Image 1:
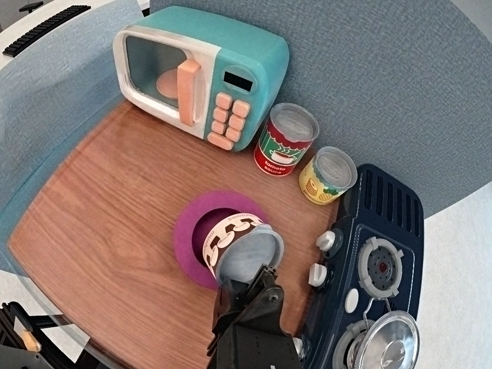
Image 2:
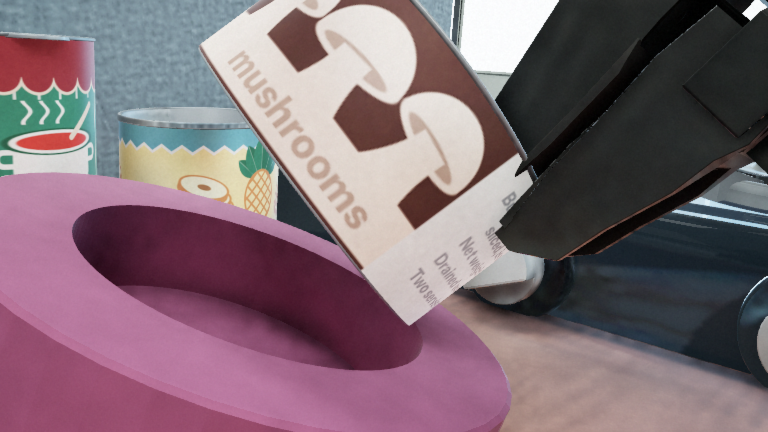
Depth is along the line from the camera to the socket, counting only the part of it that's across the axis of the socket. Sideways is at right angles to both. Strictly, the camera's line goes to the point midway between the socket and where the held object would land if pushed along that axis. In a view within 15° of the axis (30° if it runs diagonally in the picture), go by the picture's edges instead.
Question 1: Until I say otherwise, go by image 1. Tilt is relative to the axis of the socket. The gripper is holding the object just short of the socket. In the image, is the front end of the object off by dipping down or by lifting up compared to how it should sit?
up

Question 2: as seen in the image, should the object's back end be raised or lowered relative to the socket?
it should be raised.

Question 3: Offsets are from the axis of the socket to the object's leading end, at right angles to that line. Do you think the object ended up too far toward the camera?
No

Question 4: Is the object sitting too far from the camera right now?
Yes

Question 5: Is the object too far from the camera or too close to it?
Too far from the camera, by 5.1 mm.

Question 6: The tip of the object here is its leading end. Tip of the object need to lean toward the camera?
No

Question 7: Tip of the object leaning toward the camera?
Yes

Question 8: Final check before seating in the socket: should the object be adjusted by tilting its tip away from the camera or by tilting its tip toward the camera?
It should be adjusted by tilting its tip 23° away from the camera.
